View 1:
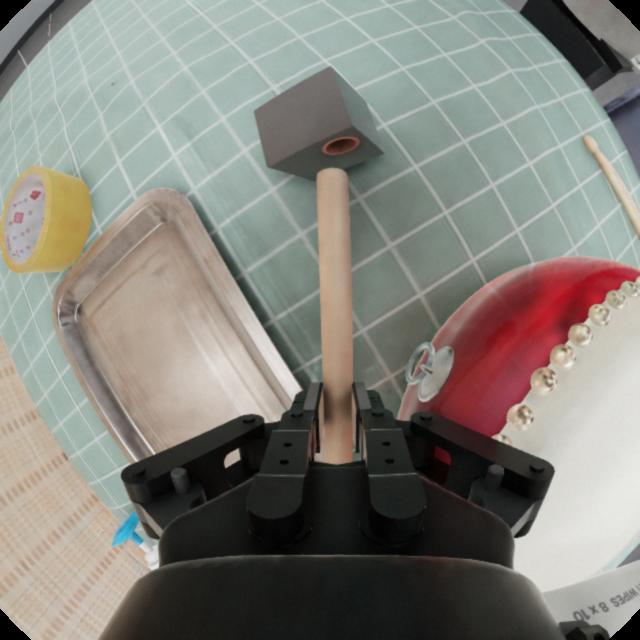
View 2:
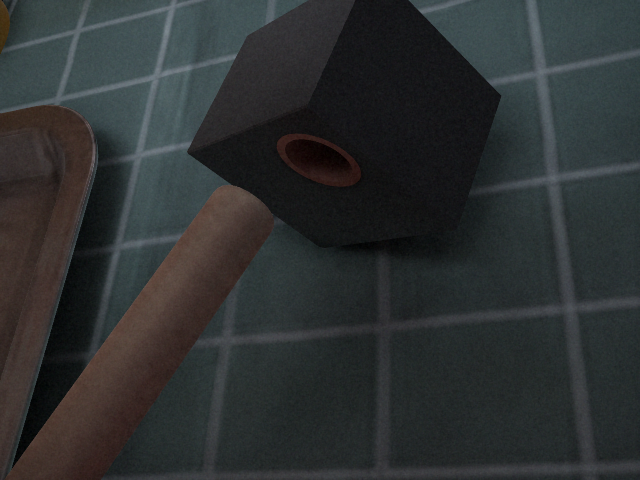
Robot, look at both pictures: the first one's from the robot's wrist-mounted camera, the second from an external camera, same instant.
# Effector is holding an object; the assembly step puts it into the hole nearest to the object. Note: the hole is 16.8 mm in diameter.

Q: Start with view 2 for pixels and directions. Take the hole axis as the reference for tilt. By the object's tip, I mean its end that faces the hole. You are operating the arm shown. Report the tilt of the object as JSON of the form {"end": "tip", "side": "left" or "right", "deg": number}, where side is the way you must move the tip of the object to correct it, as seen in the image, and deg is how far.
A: {"end": "tip", "side": "left", "deg": 10}

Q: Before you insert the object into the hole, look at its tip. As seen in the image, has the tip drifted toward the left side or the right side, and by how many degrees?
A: The right side, 10 degrees

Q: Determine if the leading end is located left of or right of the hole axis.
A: Left

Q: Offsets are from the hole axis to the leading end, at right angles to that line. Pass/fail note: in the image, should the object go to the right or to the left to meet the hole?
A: To the right

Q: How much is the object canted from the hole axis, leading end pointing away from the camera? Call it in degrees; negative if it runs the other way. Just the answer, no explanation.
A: -7
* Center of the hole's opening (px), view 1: [340, 146]
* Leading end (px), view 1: [331, 171]
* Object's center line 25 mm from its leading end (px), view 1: [333, 218]
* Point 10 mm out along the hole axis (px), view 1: [345, 161]
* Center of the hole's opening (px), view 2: [318, 161]
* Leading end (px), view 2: [250, 200]
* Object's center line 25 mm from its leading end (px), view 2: [186, 291]
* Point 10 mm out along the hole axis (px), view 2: [302, 197]
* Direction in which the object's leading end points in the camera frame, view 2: [0.53, -0.80, 0.27]
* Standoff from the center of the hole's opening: 16 mm
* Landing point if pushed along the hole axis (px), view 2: [277, 144]
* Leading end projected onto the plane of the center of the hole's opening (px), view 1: [324, 145]
